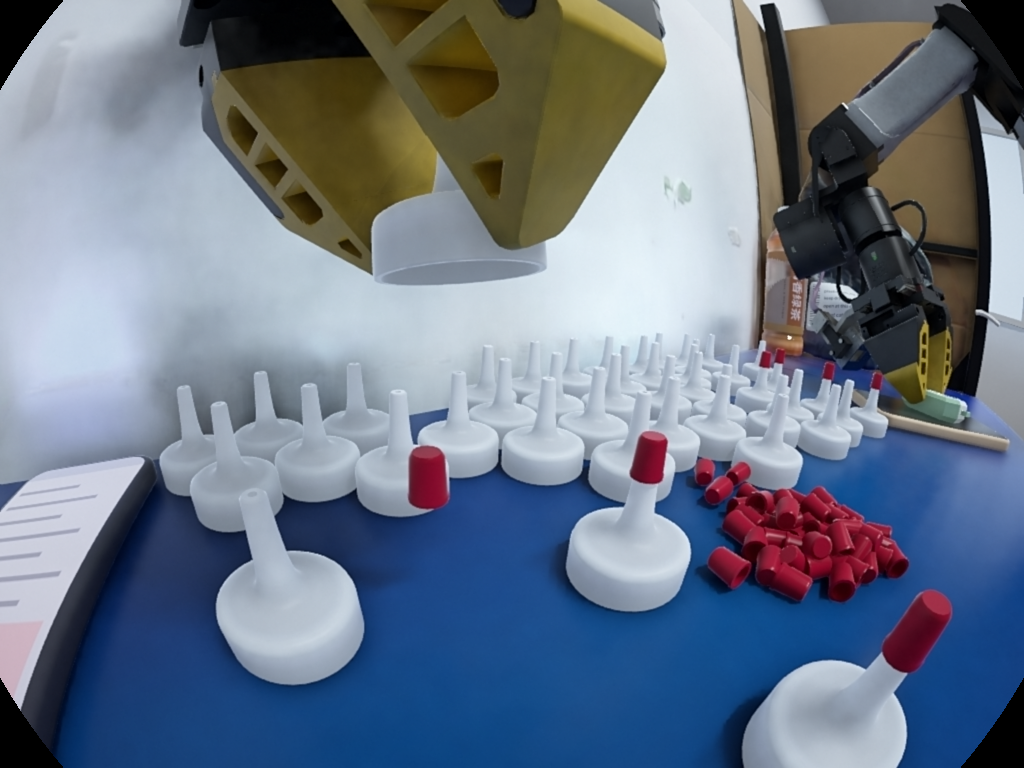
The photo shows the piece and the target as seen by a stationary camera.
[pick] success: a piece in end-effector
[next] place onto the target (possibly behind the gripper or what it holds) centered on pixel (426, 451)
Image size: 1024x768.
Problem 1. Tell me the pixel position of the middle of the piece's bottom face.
(460, 274)
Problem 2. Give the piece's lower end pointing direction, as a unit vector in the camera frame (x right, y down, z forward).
[0.06, 0.99, 0.14]
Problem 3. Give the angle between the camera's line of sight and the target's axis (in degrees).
65
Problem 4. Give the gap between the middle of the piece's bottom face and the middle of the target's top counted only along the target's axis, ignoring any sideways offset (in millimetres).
32.9
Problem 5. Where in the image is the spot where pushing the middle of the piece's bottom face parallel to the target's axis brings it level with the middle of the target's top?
(457, 440)
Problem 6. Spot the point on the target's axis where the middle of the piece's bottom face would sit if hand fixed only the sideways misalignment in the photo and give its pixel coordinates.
(426, 274)
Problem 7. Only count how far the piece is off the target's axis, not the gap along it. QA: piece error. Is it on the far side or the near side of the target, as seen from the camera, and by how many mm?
Far side, 5.3 mm
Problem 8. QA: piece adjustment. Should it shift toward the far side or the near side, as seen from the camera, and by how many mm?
Near side, 5.3 mm
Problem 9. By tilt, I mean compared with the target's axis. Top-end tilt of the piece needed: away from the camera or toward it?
The top end needs tilting 8° toward the camera.
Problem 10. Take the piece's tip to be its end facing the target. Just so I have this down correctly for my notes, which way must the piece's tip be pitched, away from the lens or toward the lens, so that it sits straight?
Away
